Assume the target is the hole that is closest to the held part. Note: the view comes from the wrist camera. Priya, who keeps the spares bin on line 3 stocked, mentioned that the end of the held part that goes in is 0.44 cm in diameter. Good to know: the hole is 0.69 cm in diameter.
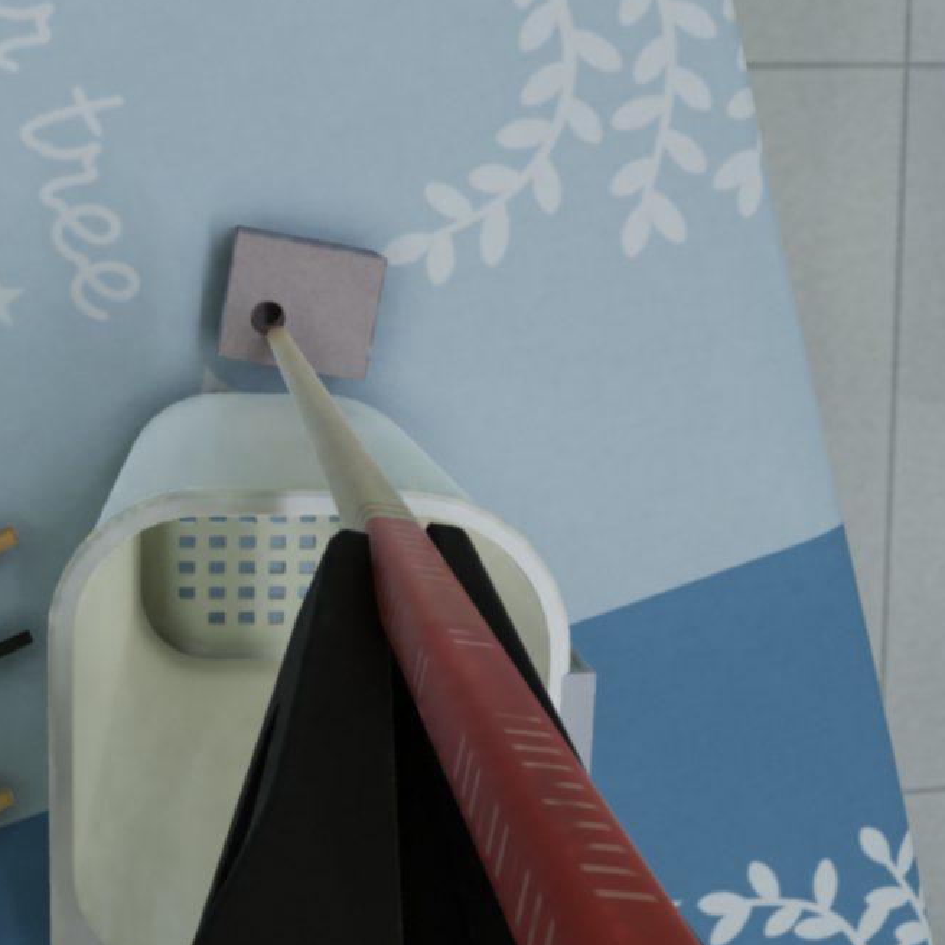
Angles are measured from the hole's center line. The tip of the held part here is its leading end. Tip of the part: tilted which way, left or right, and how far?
2° to the left
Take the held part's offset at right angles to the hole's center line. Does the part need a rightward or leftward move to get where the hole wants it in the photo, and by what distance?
Leftward, 2 mm
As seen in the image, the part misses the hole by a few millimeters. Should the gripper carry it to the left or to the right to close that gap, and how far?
To the left, 2 mm
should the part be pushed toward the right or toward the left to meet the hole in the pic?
toward the left
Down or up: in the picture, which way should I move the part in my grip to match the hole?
up
